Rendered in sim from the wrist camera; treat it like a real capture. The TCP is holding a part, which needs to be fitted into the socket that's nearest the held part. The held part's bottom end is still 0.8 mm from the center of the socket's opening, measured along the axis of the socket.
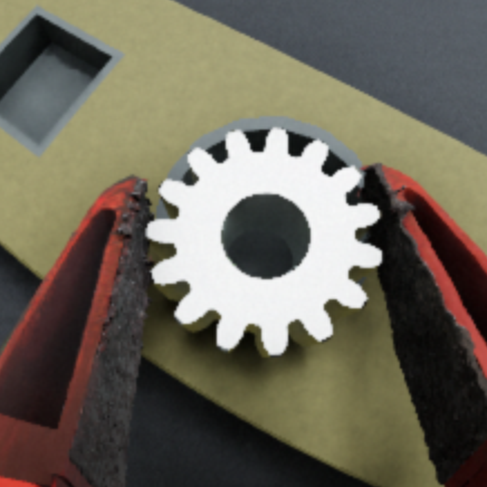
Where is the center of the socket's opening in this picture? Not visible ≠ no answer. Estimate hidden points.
[269, 216]

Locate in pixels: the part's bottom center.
[259, 262]

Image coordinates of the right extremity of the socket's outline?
[366, 211]

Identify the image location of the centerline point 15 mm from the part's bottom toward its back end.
[262, 247]

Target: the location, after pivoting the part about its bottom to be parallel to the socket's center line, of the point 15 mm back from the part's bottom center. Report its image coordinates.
[260, 248]

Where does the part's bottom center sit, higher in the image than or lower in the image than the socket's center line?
Lower

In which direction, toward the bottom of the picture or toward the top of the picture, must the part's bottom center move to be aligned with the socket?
Up

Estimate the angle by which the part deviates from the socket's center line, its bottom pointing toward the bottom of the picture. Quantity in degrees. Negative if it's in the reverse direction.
0

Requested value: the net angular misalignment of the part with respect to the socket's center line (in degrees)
1
